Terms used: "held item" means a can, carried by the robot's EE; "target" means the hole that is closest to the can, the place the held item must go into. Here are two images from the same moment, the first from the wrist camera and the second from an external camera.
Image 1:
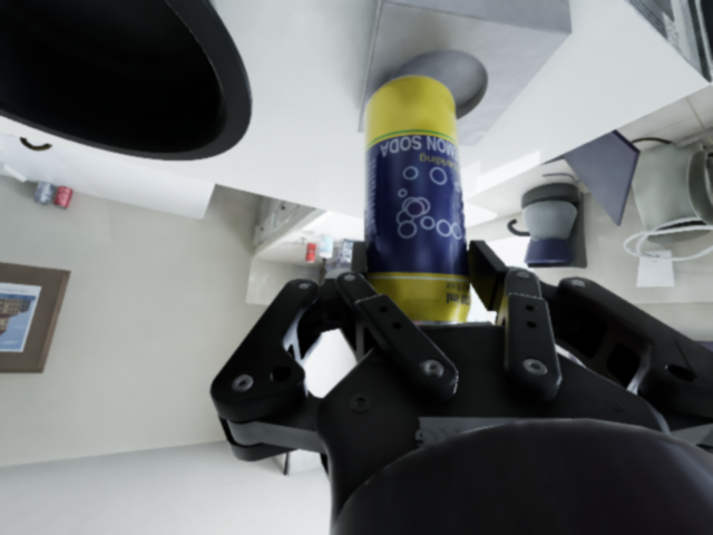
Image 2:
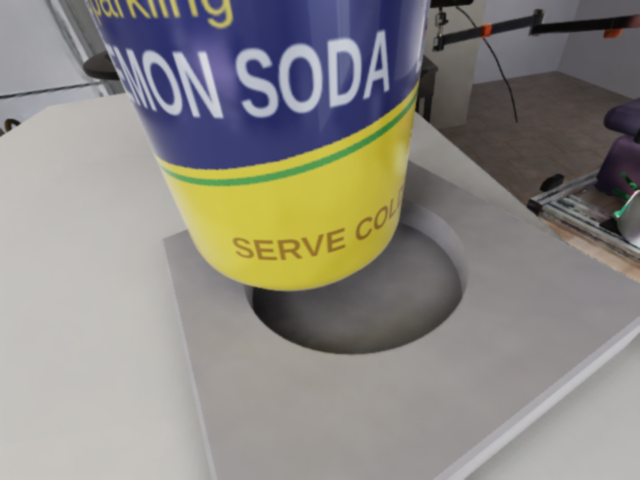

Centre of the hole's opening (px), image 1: (434, 93)
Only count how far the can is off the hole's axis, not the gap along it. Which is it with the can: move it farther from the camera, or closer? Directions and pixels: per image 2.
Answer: Move it closer to the camera, 10 mm.
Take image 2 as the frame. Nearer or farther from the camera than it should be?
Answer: farther
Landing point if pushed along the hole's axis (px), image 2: (300, 237)
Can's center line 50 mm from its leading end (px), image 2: (272, 36)
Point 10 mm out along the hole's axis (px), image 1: (434, 107)
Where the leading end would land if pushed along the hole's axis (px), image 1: (408, 100)
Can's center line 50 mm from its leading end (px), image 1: (410, 173)
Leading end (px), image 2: (298, 227)
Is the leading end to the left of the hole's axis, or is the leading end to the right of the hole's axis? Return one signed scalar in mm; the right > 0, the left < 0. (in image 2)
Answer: -14
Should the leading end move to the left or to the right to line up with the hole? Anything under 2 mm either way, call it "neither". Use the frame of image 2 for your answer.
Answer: Right
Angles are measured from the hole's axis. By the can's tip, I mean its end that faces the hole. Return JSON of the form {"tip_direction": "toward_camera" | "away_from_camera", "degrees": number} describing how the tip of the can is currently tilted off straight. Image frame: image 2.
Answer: {"tip_direction": "away_from_camera", "degrees": 2}
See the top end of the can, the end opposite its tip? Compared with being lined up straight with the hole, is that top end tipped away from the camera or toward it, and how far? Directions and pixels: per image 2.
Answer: Toward the camera, 2 degrees.
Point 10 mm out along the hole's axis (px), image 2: (348, 226)
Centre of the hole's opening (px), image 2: (350, 253)
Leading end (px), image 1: (408, 106)
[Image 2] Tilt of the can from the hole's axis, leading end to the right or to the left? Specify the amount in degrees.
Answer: Left, 4°
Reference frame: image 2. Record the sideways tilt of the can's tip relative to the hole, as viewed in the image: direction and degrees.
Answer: Left, 4°
